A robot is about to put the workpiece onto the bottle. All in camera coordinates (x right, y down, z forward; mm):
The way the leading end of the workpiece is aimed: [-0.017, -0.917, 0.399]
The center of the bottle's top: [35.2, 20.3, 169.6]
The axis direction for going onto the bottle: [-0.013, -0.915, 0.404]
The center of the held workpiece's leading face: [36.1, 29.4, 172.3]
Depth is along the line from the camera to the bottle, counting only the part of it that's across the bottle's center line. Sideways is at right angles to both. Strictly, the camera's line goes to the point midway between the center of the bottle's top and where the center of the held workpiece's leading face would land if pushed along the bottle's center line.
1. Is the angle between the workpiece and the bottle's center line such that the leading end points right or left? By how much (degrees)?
0 degrees

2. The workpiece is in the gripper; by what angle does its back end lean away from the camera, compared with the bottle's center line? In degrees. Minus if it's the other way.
0

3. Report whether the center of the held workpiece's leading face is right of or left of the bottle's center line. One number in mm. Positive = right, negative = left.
-0.5

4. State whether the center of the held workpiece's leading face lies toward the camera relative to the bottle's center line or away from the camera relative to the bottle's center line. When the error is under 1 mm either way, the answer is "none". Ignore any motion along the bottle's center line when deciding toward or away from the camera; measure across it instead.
away
